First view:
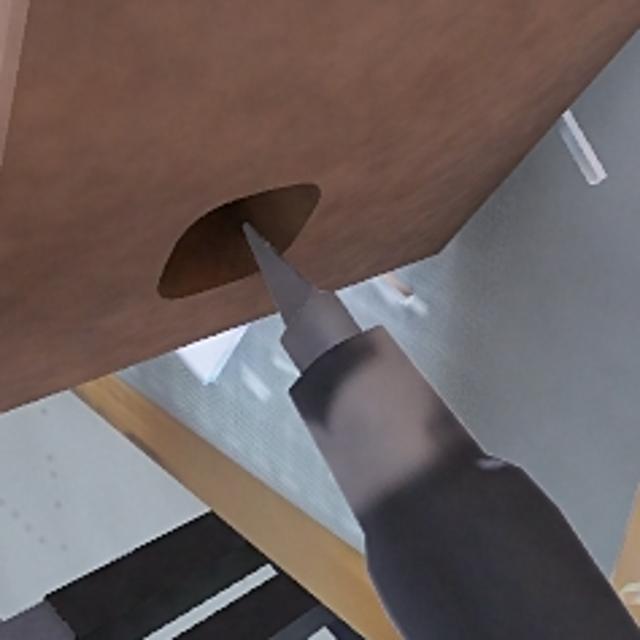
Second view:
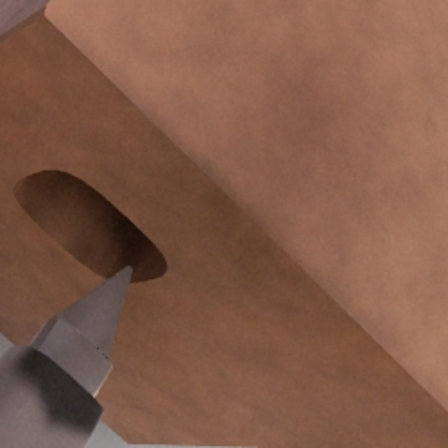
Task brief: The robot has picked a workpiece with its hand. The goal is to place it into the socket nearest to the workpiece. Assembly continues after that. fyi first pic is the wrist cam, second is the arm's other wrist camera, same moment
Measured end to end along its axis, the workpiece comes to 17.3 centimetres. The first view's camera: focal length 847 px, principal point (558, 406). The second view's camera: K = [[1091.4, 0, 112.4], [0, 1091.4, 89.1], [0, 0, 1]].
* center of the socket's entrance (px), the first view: (240, 243)
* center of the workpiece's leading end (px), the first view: (244, 225)
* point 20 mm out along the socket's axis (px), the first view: (343, 400)
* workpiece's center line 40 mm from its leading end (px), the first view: (470, 561)
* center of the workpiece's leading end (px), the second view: (130, 267)
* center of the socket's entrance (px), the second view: (88, 229)
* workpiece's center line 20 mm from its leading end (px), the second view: (34, 411)
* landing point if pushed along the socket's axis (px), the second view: (134, 259)
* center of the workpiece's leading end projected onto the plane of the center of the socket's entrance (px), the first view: (238, 215)

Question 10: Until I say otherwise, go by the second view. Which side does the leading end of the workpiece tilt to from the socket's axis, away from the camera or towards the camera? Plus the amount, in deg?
towards, 1 degree

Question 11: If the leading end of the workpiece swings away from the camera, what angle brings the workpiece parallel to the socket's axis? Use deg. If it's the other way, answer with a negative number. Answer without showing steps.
1

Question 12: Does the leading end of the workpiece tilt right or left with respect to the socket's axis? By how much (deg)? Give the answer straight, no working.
right, 1 degree
